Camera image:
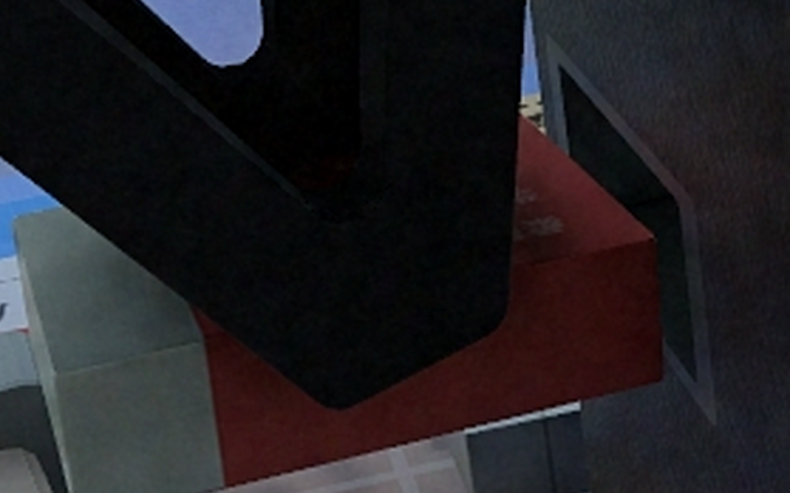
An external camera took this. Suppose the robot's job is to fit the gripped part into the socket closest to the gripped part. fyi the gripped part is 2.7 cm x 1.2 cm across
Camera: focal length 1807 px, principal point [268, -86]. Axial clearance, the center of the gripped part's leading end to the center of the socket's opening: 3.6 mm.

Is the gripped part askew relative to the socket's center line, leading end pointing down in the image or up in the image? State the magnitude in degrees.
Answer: 1° up

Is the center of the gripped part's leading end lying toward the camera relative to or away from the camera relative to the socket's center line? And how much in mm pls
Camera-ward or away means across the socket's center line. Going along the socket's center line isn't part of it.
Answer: 2.0 mm toward

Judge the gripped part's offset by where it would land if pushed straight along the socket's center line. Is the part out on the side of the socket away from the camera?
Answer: No

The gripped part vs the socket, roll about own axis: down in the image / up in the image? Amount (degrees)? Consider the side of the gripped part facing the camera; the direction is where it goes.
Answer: 0°

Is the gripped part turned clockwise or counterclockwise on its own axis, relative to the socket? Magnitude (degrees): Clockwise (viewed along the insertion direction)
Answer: 0°

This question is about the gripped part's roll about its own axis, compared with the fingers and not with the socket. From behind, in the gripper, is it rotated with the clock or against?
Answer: with

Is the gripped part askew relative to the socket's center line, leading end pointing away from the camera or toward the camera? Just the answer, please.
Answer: away

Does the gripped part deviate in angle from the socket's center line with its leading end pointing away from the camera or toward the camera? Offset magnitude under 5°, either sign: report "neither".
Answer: away

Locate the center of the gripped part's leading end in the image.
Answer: [588, 234]

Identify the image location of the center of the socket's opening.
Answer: [622, 210]

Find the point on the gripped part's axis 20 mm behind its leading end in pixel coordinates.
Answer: [348, 289]

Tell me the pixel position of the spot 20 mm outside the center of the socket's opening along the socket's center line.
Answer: [381, 261]

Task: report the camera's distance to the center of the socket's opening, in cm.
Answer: 15.1 cm

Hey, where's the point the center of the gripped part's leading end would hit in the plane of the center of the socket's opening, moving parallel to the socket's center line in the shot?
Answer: [632, 225]

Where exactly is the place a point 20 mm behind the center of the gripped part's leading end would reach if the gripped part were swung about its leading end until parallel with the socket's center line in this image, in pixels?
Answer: [343, 286]

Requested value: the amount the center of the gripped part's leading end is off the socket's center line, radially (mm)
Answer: 2.4
